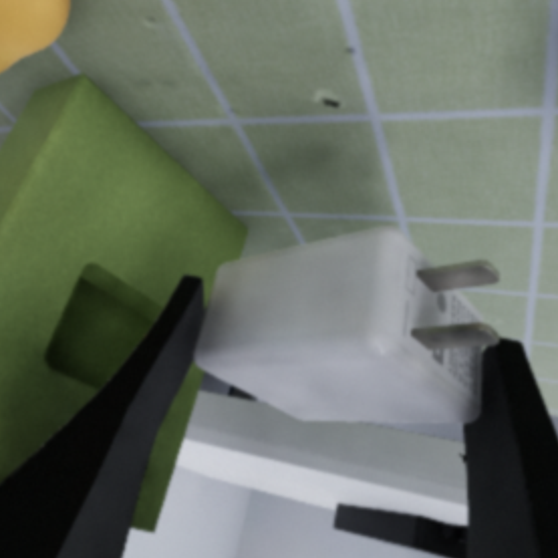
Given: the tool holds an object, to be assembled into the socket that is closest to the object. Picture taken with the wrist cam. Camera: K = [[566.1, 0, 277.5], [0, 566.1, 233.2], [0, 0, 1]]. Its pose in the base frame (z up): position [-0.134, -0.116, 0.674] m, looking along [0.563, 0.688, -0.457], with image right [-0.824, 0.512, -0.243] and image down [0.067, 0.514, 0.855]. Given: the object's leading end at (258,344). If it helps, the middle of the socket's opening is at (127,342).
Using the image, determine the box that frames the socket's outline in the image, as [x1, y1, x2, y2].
[39, 257, 193, 418]
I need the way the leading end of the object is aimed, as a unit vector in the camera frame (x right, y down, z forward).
[-0.75, 0.19, 0.63]
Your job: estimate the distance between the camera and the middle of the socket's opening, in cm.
16.8 cm
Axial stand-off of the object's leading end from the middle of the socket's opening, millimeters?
36.1 mm
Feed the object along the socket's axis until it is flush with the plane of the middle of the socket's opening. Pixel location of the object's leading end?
(161,339)
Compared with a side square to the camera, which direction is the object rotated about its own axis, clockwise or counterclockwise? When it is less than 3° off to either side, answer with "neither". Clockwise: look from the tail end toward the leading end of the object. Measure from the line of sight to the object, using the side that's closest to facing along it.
Clockwise
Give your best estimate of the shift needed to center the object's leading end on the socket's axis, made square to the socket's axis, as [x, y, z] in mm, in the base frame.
[0.0, -11.9, 5.7]
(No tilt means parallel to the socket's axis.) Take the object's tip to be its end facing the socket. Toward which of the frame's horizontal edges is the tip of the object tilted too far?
Toward the bottom edge
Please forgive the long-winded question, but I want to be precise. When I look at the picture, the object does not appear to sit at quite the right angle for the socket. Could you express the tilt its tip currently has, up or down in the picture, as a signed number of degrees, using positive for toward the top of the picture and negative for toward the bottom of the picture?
-6°
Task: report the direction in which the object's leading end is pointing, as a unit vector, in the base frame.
[0.99, 0.15, 0.06]
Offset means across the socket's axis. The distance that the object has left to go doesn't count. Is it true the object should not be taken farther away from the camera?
Yes
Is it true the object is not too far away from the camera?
No
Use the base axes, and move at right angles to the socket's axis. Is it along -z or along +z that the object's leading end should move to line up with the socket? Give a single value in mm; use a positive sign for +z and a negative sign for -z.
5.7
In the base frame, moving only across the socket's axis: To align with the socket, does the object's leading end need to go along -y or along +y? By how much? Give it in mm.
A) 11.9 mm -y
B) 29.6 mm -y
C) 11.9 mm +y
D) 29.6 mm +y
A
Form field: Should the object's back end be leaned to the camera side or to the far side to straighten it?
The back end should be leaned 7° to the far side.
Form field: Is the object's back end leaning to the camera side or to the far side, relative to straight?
The back end leans 7° to the camera side.
